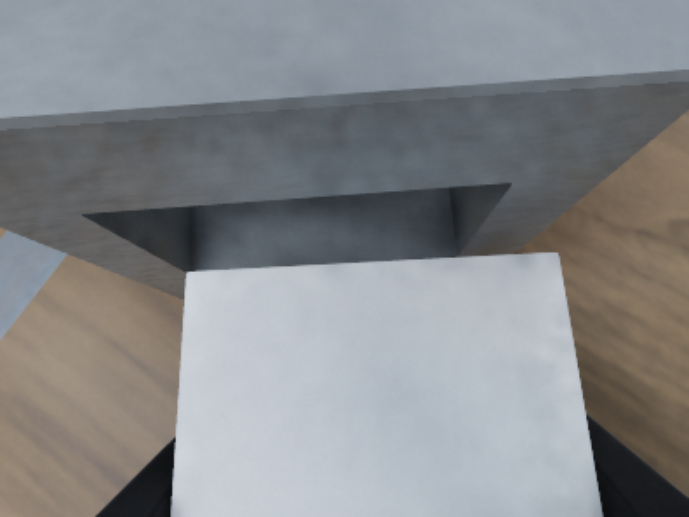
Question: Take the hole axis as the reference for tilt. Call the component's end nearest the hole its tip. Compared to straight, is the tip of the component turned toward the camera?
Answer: No

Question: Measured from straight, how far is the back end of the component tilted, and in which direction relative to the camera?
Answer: 6°, toward the camera

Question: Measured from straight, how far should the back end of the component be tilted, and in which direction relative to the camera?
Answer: 6°, away from the camera

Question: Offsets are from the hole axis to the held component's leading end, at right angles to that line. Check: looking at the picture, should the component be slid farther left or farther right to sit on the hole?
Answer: Farther left

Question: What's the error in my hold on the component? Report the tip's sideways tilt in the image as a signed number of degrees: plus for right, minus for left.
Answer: 2°

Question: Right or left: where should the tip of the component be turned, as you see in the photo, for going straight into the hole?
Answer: left

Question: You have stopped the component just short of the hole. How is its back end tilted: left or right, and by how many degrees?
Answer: Left, 2°

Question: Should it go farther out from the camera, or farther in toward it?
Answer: Farther in toward the camera, 7 mm.

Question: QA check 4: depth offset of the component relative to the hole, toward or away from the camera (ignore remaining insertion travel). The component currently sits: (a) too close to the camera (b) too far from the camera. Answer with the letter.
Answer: b

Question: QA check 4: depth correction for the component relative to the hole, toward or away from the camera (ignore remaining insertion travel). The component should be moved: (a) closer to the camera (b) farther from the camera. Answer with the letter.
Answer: a
